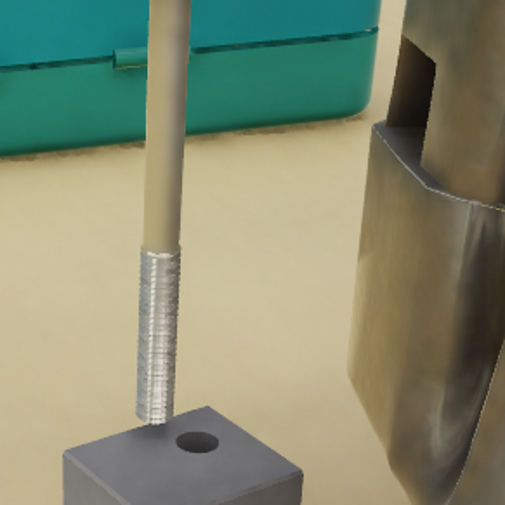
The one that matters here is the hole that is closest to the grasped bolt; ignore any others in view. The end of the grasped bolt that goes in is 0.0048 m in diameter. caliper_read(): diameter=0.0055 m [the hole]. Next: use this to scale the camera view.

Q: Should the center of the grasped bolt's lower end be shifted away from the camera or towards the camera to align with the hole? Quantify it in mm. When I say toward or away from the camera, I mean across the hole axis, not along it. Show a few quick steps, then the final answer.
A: Leading end at [154, 417], hole at [197, 442]
Gap along the axis ≈ 2.2 mm
Pushed straight in, it lands at [154, 432]
Its miss has a component of 8.0 px away from the camera
Scale that way ≈ 3.91 px/mm
Offset = 8.0 / 3.91 = 2.0 mm
=> 2.0 mm towards

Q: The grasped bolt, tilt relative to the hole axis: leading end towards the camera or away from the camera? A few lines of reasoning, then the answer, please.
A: Leading end at [154, 417]
50 mm back along its center line: [169, 26]
If it were straight, that would be at [165, 12]
The difference has a component of 11.6 px towards the camera
At about 2.19 px/mm, that's 11.6 / 2.19 = 5.3 mm
Its top leans asin(5.3 / 50) = 6° that way, so its leading end points away from the camera
=> away

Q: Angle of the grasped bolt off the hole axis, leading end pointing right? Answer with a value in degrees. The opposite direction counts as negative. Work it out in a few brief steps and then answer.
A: Leading end at [154, 417]
50 mm back along its center line: [169, 26]
If it were straight, that would be at [165, 12]
The difference has a component of 5.4 px right
At about 9.42 px/mm, that's 5.4 / 9.42 = 0.6 mm
Its top leans asin(0.6 / 50) = 1° that way, so its leading end points left
=> -1

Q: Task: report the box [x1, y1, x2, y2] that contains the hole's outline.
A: [175, 431, 219, 453]

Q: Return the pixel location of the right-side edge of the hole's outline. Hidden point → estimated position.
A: [219, 442]

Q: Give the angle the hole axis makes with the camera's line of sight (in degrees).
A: 60

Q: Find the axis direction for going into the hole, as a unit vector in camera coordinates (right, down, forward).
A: [0.02, 0.86, 0.51]

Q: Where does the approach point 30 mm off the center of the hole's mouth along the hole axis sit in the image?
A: [207, 216]
